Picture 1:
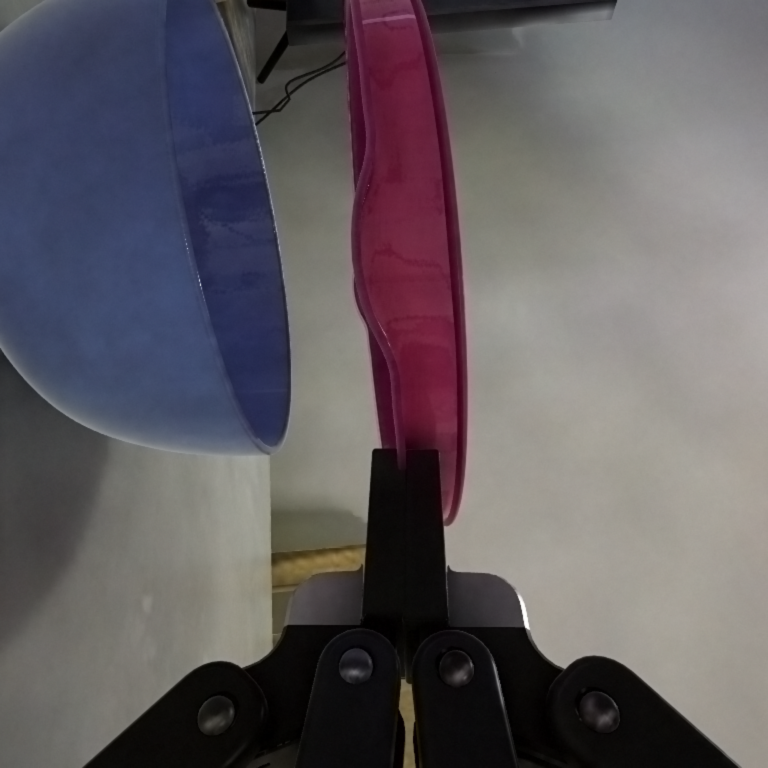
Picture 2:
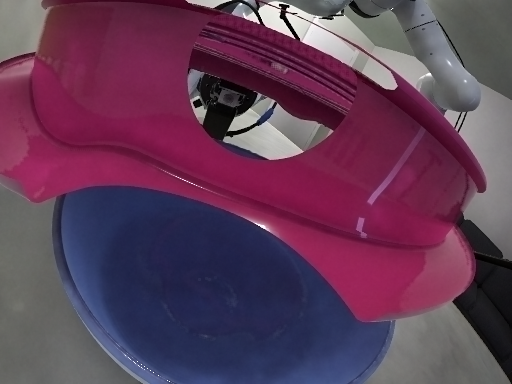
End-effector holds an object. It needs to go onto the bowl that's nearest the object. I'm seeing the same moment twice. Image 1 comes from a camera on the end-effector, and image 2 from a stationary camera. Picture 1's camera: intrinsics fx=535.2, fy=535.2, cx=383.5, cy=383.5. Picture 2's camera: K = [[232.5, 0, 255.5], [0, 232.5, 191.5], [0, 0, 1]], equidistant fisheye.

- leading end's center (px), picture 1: (351, 284)
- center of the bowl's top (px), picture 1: (250, 234)
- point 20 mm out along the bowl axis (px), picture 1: (309, 227)
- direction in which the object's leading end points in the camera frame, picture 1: [-0.99, 0.10, -0.04]
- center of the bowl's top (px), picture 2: (256, 210)
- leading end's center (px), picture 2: (252, 116)
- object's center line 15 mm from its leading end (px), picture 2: (267, 83)
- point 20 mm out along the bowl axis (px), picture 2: (278, 170)
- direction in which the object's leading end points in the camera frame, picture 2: [-0.40, 0.81, 0.43]
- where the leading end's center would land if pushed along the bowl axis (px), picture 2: (223, 180)
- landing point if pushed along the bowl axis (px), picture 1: (256, 296)
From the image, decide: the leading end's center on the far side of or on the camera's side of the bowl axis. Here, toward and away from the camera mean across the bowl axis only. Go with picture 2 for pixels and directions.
far side
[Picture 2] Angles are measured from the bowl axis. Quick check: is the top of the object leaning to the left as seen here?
Yes.
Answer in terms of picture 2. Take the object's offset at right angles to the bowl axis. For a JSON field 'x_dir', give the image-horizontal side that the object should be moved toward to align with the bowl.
right
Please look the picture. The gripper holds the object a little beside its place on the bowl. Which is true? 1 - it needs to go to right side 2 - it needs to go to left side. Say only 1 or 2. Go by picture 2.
1
